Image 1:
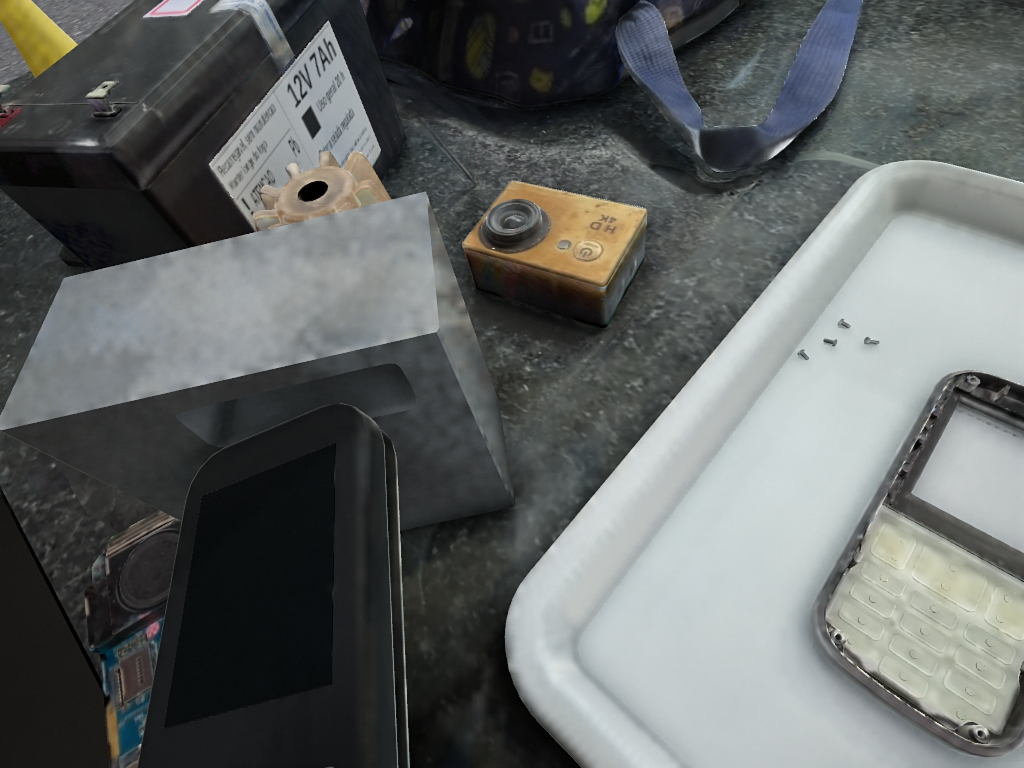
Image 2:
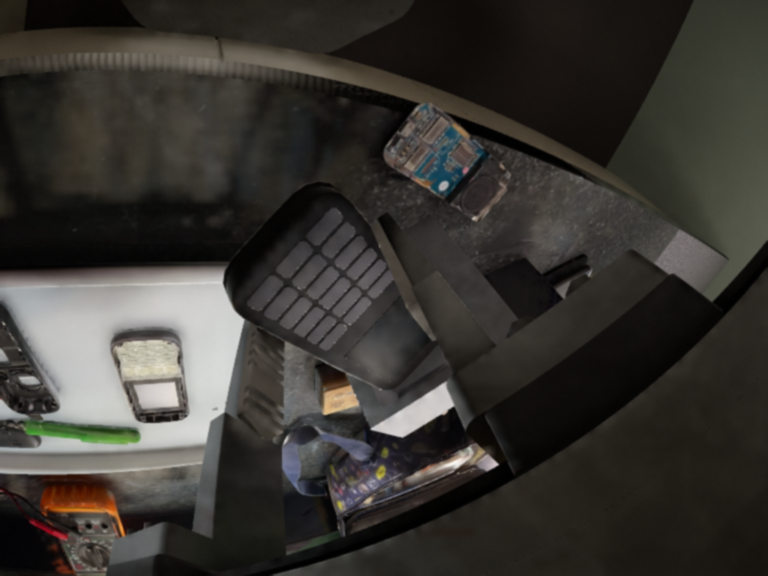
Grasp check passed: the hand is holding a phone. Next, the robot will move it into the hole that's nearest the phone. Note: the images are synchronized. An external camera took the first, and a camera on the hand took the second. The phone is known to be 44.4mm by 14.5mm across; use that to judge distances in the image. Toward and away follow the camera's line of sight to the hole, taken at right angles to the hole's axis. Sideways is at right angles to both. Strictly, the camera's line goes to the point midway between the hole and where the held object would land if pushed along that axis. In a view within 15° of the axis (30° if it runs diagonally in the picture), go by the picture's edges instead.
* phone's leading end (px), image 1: (295, 437)
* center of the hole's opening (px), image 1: (301, 408)
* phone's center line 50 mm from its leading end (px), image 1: (275, 705)
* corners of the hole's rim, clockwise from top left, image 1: (166, 412), (397, 361), (423, 406), (219, 451)
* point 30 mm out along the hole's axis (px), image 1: (288, 552)
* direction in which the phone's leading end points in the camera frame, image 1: [-0.17, -0.81, 0.56]
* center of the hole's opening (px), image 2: (414, 369)
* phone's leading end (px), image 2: (414, 353)
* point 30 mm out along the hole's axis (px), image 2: (389, 350)
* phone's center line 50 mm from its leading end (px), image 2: (364, 314)
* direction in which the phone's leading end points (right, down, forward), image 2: [0.43, 0.44, 0.79]
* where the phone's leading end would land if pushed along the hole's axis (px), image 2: (416, 355)
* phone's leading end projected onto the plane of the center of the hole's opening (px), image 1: (296, 426)

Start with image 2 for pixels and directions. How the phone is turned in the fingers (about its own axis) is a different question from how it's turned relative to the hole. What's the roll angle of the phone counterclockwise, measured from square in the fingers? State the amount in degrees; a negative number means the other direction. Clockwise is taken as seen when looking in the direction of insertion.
15.7

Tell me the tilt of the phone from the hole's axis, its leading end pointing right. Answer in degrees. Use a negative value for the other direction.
0.8

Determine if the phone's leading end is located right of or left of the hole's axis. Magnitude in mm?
right, 1 mm

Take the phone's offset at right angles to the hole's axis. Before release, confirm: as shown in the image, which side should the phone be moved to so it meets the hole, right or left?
Left

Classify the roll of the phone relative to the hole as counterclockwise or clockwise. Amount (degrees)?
counterclockwise, 13.4°

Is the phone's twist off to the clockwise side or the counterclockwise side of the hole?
counterclockwise

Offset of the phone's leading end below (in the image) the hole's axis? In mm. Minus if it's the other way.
-7
